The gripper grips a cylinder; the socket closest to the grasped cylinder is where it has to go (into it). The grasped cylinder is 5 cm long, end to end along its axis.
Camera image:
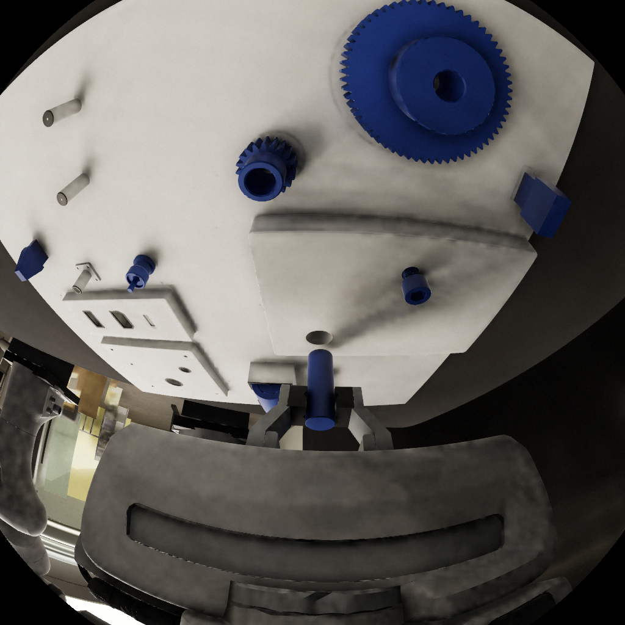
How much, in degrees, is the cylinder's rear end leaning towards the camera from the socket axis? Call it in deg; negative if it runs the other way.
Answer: 15
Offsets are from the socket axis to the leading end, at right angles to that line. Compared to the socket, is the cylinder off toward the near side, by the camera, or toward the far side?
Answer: Toward the far side, 10.3 mm.
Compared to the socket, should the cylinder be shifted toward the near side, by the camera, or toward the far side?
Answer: Toward the near side, 10.3 mm.
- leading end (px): (320, 357)
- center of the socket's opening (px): (319, 338)
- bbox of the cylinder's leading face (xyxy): [307, 348, 332, 365]
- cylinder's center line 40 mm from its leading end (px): (320, 409)
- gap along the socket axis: 8.4 mm
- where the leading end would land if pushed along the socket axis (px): (320, 346)
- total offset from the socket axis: 10.3 mm
